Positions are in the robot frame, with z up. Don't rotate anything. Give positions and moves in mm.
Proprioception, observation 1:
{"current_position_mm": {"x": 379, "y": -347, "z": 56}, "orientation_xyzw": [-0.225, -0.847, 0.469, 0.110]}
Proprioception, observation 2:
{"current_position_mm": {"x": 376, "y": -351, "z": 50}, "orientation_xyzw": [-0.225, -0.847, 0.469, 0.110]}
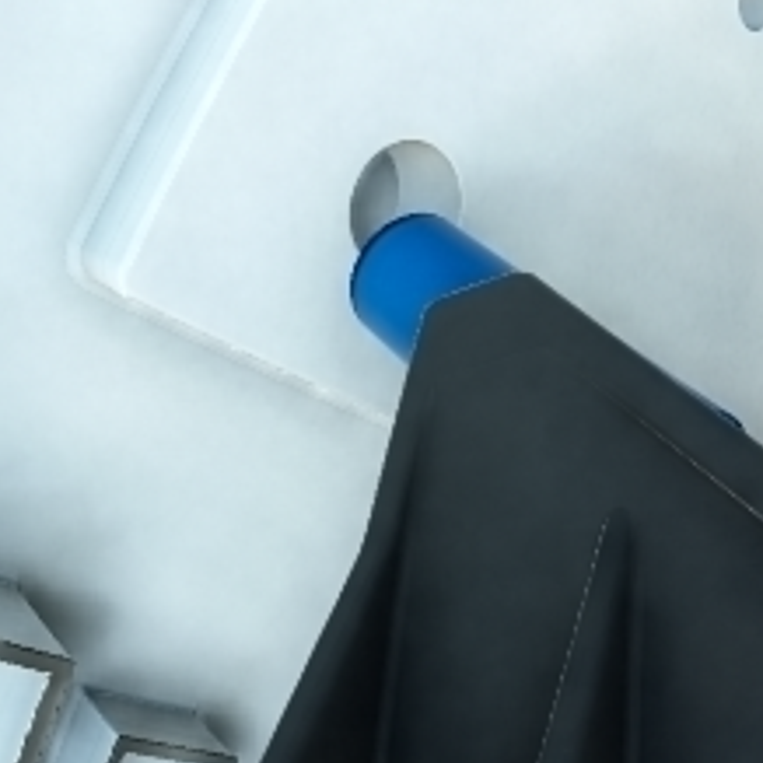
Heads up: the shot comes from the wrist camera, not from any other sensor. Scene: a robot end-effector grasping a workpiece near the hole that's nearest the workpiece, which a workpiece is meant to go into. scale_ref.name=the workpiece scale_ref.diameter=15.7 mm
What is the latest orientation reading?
[-0.225, -0.847, 0.469, 0.110]

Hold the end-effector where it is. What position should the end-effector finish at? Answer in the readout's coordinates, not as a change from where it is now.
{"x": 376, "y": -351, "z": 50}

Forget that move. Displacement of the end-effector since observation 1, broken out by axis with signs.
{"x": -3, "y": -4, "z": -6}

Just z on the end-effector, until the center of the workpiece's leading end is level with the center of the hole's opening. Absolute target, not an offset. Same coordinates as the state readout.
{"x": 376, "y": -351, "z": 42}
